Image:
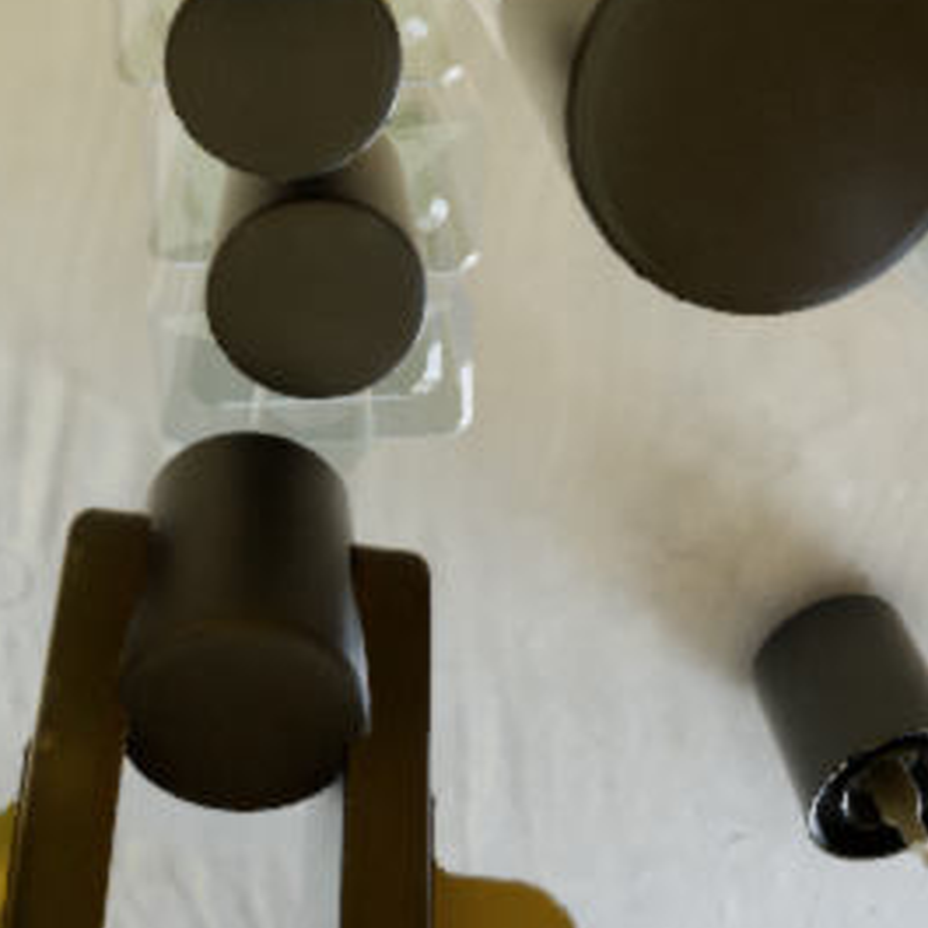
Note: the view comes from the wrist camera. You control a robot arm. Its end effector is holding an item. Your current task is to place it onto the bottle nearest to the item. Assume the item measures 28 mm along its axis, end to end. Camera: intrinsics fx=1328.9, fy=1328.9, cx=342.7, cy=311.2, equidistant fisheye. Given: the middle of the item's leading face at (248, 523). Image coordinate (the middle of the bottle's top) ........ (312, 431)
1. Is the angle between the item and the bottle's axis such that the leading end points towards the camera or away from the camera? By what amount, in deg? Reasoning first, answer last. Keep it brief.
If it were straight, the item would be seen about 34° from end-on
It's seen about 33° from end-on
Its rear end leans 34 - 33 = 1° towards the camera, so its leading end points away from the camera
Answer: Away, 1 deg

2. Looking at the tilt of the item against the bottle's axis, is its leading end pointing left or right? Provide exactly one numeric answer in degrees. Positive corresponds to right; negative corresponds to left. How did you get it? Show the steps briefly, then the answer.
Leading end at (248, 523)
20 mm back along its center line: (242, 663)
If it were straight, that would be at (239, 666)
The difference has a component of 2.5 px right
At about 12.81 px/mm, that's 2.5 / 12.81 = 0.2 mm
Its rear end leans asin(0.2 / 20) = 1° that way, so its leading end points left
Answer: -1

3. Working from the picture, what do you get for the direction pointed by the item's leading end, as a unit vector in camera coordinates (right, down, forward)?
[-0.04, -0.41, 0.91]

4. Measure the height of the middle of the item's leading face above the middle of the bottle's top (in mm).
18.4 mm
